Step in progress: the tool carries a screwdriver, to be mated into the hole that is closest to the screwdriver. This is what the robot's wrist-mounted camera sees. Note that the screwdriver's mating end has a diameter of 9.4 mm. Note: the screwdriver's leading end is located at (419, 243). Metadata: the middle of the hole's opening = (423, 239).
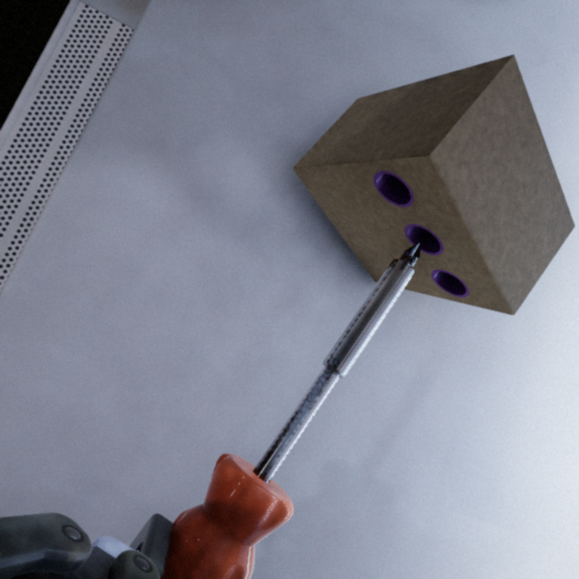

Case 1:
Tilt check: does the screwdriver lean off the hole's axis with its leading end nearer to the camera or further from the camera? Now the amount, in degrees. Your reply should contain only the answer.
Nearer, 2°

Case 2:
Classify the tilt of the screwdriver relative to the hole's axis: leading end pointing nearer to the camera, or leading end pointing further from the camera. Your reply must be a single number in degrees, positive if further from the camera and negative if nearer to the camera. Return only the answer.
-2

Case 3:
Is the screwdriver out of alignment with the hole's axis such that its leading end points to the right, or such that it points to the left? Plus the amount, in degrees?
Left, 4°

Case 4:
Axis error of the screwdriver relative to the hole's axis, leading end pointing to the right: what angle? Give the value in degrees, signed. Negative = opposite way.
-4

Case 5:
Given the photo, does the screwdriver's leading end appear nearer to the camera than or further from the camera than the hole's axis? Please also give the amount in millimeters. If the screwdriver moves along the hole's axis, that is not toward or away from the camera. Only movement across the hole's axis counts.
Nearer, 5 mm

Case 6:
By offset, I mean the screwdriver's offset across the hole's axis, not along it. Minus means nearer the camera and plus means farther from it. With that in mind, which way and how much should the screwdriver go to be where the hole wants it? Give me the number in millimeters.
+5 mm

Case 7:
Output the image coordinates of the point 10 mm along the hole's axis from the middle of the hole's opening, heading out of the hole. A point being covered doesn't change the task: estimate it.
(409, 258)

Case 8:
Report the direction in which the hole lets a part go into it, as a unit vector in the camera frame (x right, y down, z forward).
[0.63, -0.74, 0.24]

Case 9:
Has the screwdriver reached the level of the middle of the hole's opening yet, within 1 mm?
No

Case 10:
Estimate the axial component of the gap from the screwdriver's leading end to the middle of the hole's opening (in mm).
5 mm

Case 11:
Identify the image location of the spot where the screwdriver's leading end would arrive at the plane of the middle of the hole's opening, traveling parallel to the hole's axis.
(427, 233)

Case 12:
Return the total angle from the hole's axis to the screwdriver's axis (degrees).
4°
